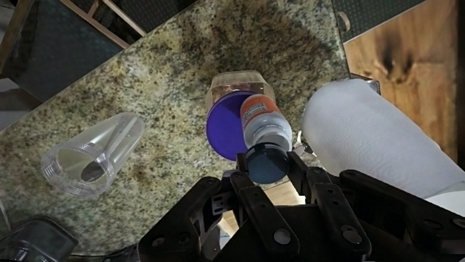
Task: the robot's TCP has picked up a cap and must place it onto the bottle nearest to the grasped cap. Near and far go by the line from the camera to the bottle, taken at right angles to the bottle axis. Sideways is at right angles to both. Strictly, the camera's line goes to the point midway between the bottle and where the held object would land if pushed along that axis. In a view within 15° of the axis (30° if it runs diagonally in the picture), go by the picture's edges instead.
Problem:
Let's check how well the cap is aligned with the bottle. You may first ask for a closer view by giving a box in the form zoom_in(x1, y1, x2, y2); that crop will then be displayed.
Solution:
zoom_in(220, 110, 320, 210)
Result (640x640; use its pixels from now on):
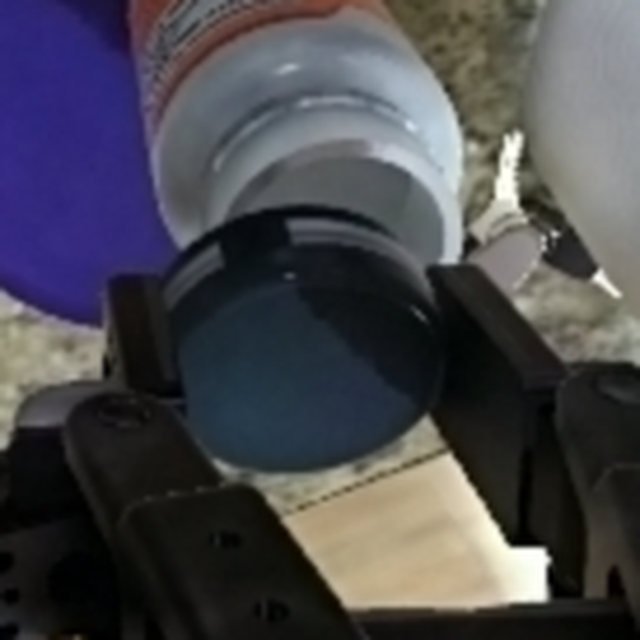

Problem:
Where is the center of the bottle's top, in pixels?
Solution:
[339, 249]

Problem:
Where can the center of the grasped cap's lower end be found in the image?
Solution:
[286, 310]

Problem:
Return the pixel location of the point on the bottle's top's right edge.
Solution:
[461, 210]

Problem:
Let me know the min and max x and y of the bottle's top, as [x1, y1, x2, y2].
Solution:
[214, 138, 464, 350]

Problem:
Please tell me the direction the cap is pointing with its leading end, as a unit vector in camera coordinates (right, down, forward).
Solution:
[-0.04, -0.57, 0.82]

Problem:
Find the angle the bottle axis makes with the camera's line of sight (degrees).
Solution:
34°

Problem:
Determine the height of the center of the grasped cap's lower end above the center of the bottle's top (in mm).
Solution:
10.1 mm

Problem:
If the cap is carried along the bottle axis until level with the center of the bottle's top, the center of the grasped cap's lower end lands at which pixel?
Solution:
[274, 271]

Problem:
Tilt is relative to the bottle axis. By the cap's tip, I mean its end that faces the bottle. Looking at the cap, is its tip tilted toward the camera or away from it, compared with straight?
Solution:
toward
